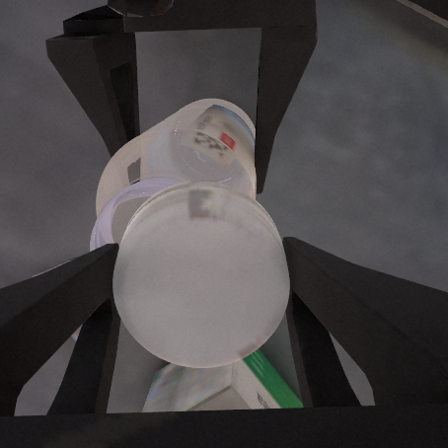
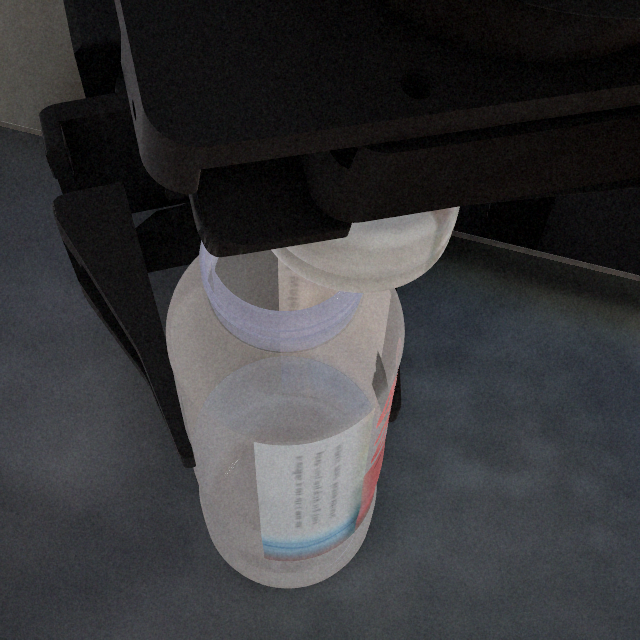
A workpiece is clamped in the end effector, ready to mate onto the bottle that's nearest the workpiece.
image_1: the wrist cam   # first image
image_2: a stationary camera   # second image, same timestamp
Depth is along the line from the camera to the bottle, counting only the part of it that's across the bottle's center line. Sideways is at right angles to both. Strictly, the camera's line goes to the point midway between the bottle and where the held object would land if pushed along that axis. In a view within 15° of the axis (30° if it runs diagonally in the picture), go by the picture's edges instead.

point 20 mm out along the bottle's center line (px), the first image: (132, 284)
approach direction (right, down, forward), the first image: [0.11, -0.20, 0.97]
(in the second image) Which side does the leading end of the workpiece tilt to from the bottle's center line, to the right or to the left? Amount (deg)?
6° left
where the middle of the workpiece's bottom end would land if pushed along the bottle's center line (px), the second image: (352, 222)
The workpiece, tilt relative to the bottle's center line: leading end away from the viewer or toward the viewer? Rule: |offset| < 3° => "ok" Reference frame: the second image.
ok
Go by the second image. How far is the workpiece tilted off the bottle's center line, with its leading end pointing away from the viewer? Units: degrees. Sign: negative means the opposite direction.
-2
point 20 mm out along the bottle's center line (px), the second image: (284, 191)
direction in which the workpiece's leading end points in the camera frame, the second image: [-0.12, 0.46, 0.88]
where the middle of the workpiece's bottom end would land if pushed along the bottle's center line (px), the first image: (204, 249)
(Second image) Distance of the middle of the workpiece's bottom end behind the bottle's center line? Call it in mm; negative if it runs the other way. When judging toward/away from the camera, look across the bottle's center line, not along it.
+5.4
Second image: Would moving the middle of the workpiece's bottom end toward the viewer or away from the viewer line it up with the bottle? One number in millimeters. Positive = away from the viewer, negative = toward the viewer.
-5.4
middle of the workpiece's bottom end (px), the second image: (353, 208)
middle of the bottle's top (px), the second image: (284, 242)
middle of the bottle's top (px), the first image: (150, 253)
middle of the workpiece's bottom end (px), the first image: (201, 257)
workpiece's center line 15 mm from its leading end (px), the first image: (201, 281)
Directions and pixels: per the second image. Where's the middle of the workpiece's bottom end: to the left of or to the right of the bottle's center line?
right
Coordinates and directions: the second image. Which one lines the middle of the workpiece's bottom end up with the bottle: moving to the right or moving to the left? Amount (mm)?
14.1 mm left
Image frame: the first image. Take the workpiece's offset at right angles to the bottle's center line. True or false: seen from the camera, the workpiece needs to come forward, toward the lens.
False
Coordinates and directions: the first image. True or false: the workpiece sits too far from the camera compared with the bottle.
False
